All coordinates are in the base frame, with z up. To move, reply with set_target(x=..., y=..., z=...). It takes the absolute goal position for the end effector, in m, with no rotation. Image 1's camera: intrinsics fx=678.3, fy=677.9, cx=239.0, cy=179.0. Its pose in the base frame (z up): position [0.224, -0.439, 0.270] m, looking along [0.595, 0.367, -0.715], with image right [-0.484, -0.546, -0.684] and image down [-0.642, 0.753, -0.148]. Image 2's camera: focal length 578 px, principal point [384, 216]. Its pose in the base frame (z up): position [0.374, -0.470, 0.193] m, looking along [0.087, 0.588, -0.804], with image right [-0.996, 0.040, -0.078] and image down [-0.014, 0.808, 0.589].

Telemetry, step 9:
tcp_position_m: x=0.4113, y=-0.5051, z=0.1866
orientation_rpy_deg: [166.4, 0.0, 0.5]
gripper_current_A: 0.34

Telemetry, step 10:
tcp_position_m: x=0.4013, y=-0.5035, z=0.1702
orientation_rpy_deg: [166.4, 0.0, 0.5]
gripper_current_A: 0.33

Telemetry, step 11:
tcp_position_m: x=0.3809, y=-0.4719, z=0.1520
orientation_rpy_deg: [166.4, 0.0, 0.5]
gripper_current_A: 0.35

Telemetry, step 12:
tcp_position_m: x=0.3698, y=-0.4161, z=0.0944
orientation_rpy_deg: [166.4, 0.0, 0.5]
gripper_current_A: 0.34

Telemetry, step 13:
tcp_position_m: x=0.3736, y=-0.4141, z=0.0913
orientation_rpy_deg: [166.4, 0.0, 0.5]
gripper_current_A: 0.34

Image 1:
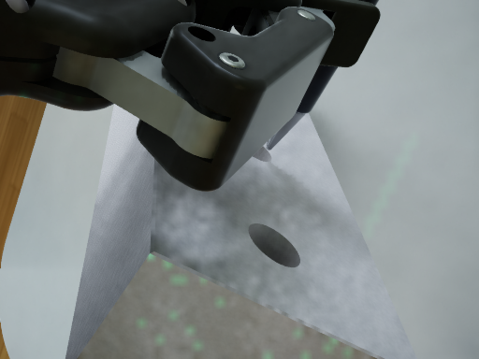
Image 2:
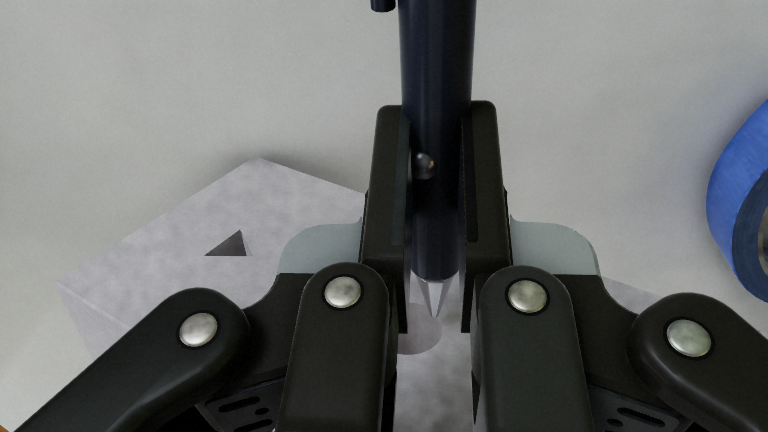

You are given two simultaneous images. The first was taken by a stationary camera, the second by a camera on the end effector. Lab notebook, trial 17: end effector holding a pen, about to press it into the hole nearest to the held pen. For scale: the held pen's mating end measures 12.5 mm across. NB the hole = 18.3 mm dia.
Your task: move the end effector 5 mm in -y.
set_target(x=0.3736, y=-0.4191, z=0.0913)

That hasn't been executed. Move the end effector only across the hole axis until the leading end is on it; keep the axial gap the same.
set_target(x=0.3804, y=-0.4141, z=0.0918)

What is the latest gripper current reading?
0.34 A
